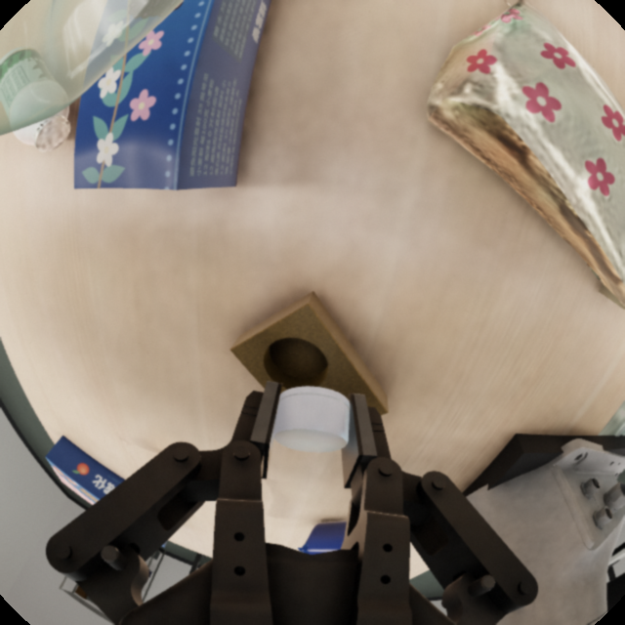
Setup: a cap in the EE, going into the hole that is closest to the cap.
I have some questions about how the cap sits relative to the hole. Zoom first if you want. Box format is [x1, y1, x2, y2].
[240, 290, 450, 500]
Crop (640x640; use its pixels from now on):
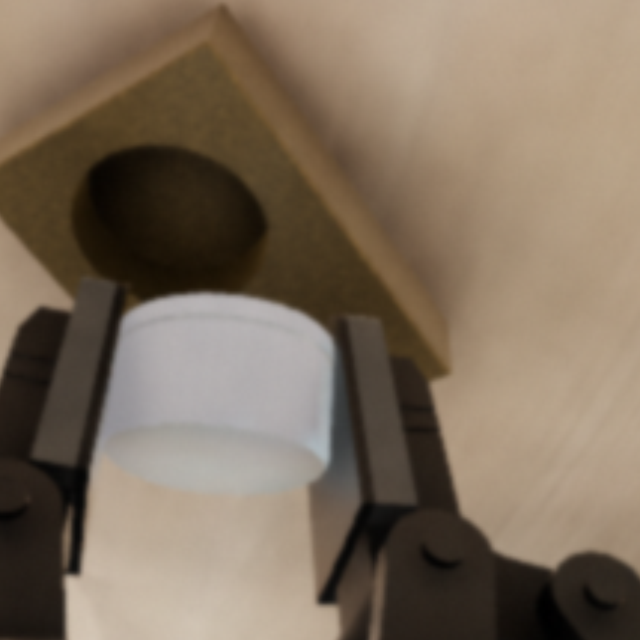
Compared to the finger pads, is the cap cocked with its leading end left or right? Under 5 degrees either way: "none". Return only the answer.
none
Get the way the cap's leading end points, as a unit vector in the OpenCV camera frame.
[0.09, -0.72, 0.69]
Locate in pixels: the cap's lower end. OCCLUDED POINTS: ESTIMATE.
(225, 345)
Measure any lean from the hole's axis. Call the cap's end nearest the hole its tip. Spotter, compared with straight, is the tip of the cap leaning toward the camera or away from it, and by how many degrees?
Toward the camera, 18.9°
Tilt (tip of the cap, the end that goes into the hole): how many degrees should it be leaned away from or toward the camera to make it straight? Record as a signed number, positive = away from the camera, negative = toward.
18.9°
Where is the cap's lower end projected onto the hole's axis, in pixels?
(135, 327)
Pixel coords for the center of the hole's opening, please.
(167, 231)
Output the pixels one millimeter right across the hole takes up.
6.2
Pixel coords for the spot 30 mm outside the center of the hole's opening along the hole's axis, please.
(124, 360)
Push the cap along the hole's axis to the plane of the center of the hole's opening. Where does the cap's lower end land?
(245, 246)
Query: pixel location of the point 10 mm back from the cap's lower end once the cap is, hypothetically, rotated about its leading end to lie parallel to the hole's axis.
(214, 397)
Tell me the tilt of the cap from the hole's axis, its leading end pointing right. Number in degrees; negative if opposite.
-6.7
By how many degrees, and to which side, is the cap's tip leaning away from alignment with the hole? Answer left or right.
6.7 degrees, left
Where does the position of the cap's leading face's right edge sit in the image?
(331, 360)
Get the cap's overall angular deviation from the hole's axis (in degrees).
20.0
